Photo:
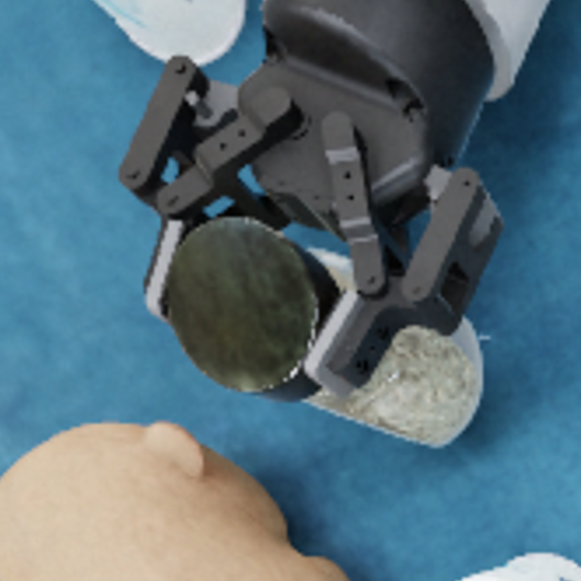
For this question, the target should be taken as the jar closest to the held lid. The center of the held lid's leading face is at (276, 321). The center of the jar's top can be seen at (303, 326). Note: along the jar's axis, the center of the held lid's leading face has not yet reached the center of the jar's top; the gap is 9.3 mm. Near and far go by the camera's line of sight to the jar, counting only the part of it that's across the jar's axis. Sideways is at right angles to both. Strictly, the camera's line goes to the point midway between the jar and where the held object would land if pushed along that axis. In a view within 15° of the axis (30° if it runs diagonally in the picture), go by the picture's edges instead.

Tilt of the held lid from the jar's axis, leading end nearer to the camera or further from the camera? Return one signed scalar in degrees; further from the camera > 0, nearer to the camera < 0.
-5
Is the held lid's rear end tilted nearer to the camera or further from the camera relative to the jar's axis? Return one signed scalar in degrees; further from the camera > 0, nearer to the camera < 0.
5
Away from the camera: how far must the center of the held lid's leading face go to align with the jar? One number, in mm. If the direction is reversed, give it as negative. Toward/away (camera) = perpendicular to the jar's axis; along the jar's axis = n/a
-4.6
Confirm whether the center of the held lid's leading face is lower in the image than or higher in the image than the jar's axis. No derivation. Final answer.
lower
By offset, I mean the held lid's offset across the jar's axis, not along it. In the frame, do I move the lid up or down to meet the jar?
up
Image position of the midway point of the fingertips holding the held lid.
(247, 358)
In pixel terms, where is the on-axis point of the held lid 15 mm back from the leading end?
(245, 308)
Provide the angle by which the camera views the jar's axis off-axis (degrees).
35°
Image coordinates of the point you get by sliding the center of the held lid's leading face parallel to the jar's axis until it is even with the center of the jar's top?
(291, 328)
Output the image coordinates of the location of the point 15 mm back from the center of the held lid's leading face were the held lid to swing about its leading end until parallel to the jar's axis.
(248, 309)
